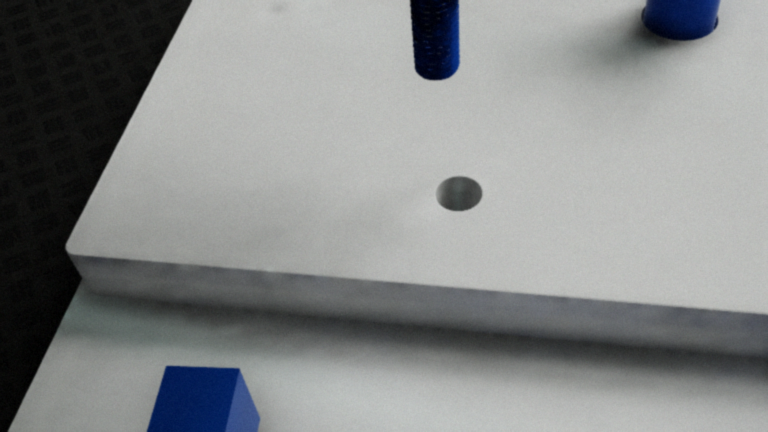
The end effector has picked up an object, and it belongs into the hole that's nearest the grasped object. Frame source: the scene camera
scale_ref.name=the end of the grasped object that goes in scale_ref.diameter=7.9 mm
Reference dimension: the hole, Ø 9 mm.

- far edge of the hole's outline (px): (457, 176)

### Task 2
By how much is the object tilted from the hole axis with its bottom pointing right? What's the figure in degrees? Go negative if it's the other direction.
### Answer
0

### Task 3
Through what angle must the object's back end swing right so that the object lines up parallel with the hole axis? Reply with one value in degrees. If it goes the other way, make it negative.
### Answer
0
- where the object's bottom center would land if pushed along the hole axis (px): (442, 171)

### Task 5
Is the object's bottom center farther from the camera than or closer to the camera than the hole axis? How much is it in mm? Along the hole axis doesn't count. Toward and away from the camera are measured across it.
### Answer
farther, 6.0 mm

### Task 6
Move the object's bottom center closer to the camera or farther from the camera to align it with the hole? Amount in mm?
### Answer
closer, 6.0 mm
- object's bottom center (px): (437, 66)
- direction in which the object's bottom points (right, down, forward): [0.08, 0.58, 0.81]

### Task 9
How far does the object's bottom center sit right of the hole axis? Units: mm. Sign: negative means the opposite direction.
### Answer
-3.0

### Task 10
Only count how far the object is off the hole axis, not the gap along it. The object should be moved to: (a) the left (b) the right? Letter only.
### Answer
b
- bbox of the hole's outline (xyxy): [435, 176, 481, 210]
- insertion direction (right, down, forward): [0.09, 0.65, 0.76]

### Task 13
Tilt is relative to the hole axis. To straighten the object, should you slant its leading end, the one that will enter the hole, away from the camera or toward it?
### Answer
toward

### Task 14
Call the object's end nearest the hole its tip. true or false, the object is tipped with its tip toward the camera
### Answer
false
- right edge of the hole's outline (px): (481, 192)
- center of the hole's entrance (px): (458, 193)
